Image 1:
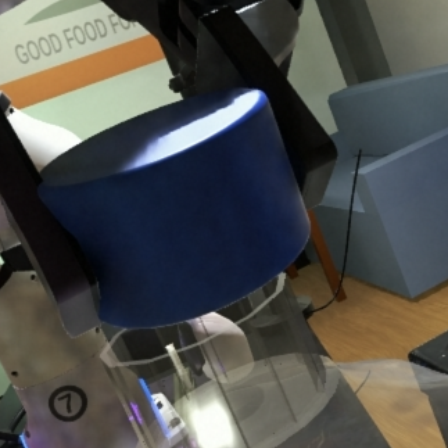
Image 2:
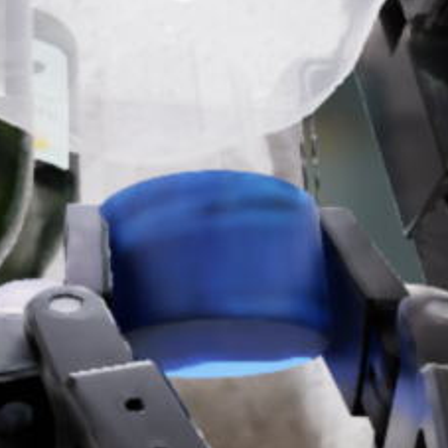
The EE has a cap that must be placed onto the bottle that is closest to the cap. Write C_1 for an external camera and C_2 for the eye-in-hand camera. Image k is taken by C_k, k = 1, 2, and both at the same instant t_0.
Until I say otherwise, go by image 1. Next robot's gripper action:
Swing the cap's rear end 10.4° away from the camera, pivoting on its leading end. Shift the cap 5.1 mm left and 1.9 mm toward the camera. Then guide it straight on.
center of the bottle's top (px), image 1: (194, 314)
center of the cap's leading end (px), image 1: (203, 264)
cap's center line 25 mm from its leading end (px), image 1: (150, 139)
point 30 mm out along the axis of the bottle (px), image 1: (125, 161)
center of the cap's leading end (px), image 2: (203, 215)
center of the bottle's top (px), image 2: (171, 187)
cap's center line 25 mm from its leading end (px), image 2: (211, 344)
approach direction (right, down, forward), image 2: [-0.03, -0.81, 0.58]
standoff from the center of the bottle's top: 7.2 mm
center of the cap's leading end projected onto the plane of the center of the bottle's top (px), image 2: (199, 184)
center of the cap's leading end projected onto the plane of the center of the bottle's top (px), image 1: (218, 299)
